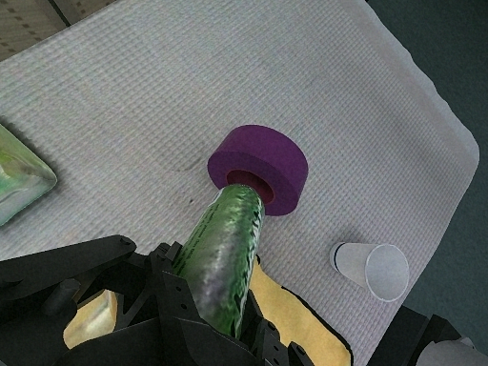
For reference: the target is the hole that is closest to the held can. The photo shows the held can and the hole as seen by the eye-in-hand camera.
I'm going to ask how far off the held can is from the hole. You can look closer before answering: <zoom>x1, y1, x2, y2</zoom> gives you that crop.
<zoom>100, 120, 320, 340</zoom>
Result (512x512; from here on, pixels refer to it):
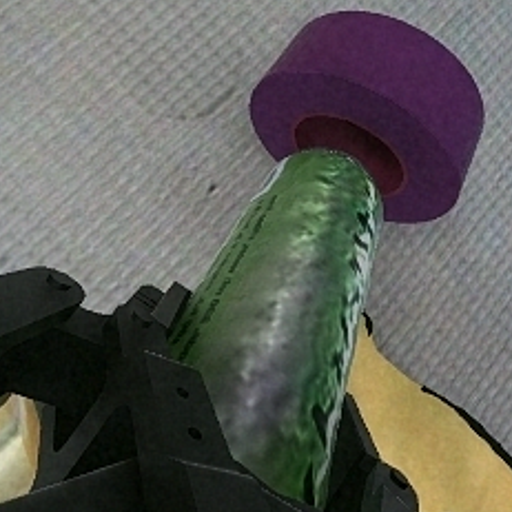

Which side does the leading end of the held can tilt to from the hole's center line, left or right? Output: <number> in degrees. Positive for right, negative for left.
-4

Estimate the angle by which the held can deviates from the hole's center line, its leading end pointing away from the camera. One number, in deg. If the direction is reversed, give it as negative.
27

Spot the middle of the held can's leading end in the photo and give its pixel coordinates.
[326, 193]

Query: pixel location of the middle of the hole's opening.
[346, 158]

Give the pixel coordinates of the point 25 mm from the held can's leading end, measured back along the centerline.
[313, 226]

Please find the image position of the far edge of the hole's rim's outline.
[333, 181]

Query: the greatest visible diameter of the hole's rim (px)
119

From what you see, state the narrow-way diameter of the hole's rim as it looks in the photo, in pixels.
61

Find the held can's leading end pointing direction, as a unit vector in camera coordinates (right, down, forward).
[0.22, -0.48, 0.85]

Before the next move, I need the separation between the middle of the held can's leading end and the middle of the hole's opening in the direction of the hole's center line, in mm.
26.0

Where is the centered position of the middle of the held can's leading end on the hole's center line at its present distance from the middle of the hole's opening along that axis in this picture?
[324, 197]

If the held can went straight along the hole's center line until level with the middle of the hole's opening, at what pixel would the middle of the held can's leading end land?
[348, 153]

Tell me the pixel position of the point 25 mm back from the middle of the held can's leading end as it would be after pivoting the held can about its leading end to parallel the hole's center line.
[302, 237]
